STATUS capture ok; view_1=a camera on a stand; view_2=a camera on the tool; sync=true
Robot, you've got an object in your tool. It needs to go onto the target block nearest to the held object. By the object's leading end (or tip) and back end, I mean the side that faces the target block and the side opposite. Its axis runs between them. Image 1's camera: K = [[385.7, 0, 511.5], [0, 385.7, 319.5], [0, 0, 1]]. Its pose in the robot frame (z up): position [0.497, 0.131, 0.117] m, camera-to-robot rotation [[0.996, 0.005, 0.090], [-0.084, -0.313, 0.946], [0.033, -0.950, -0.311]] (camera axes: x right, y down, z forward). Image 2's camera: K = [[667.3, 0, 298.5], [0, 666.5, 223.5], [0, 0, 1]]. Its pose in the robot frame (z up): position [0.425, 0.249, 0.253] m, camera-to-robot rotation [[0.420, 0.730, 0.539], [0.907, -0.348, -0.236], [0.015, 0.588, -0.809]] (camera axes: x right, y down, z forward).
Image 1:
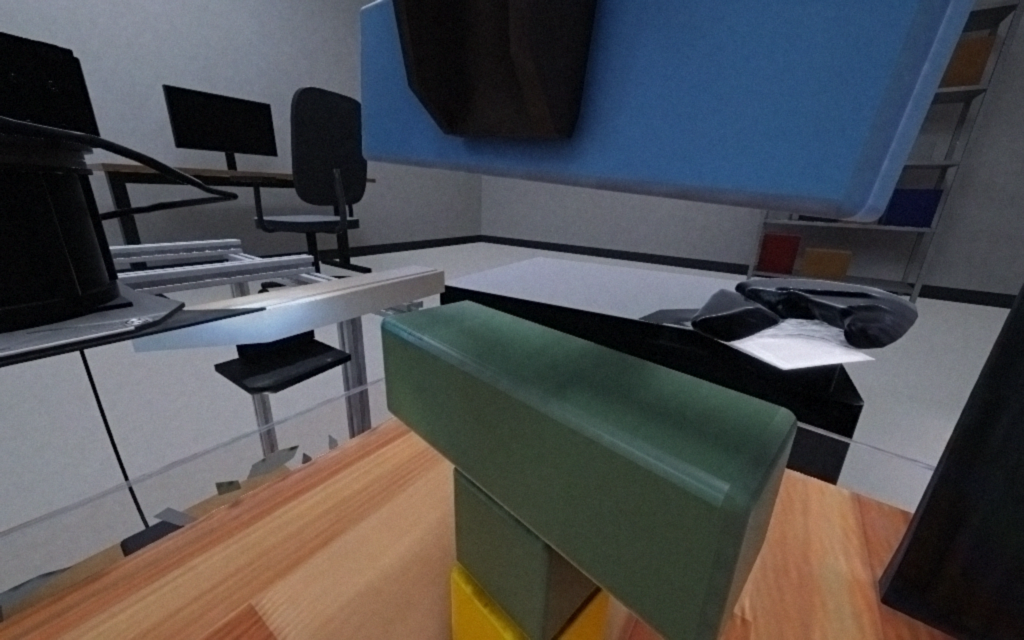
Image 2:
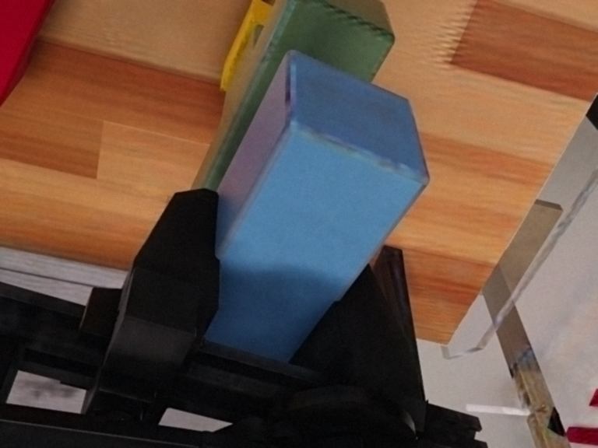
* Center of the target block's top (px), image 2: (276, 151)
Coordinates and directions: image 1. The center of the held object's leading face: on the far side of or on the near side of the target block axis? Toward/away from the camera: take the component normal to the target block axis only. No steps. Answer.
Near side
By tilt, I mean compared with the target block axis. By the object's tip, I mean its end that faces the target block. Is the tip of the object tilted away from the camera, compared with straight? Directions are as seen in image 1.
Yes
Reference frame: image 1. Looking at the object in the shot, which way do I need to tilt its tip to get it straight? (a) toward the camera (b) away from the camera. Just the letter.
a
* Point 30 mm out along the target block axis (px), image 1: (549, 202)
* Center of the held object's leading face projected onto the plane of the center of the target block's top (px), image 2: (269, 152)
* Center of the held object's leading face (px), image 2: (266, 219)
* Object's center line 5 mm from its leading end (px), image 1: (553, 153)
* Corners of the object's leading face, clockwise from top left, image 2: (288, 44), (412, 98), (250, 340), (154, 312)
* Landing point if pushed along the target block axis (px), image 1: (539, 355)
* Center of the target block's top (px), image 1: (540, 351)
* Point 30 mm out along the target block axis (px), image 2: (274, 210)
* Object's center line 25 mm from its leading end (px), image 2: (263, 294)
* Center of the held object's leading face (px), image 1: (549, 183)
